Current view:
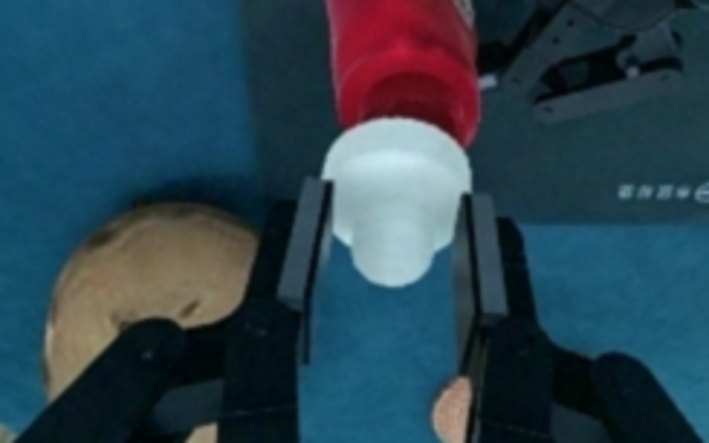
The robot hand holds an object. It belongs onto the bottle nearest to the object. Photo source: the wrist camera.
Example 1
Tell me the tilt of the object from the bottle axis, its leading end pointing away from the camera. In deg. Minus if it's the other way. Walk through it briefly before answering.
If it were straight, the object would be seen about 39° from end-on
It's seen about 42° from end-on
Its back end leans 42 - 39 = 3° away from the camera, so its leading end points towards the camera
Answer: -3
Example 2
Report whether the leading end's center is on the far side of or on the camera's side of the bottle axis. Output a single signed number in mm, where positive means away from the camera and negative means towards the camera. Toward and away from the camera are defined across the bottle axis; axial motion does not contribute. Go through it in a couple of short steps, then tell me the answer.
Leading end at (397, 175), bottle at (412, 139)
Gap along the axis ≈ 11.8 mm
Pushed straight on, it lands at (396, 148)
Its miss has a component of 7.6 px away from the camera
Scale that way ≈ 2.89 px/mm
Offset = 7.6 / 2.89 = 2.6 mm
Answer: 2.6
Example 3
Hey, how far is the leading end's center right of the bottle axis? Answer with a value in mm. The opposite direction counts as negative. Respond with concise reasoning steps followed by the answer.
Leading end at (397, 175), bottle at (412, 139)
Gap along the axis ≈ 11.8 mm
Pushed straight on, it lands at (396, 148)
Its miss has a component of 16.5 px left
Scale that way ≈ 3.59 px/mm
Offset = 16.5 / 3.59 = 4.6 mm
Answer: -4.6
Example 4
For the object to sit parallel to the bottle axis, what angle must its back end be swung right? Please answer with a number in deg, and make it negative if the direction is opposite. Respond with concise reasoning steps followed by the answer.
Leading end at (397, 175)
30 mm back along its center line: (391, 262)
If it were straight, that would be at (400, 258)
The difference has a component of 9.4 px left
At about 4.37 px/mm, that's 9.4 / 4.37 = 2.2 mm
Its back end leans asin(2.2 / 30) = 4° that way, so its leading end points right
Answer: 4
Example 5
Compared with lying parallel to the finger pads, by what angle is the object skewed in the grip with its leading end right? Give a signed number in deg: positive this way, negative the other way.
0
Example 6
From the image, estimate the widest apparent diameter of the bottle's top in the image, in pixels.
109
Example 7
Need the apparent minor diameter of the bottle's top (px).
87
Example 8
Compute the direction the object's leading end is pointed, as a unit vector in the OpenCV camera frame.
[0.02, -0.63, 0.78]
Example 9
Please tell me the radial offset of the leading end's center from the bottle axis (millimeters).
5.3
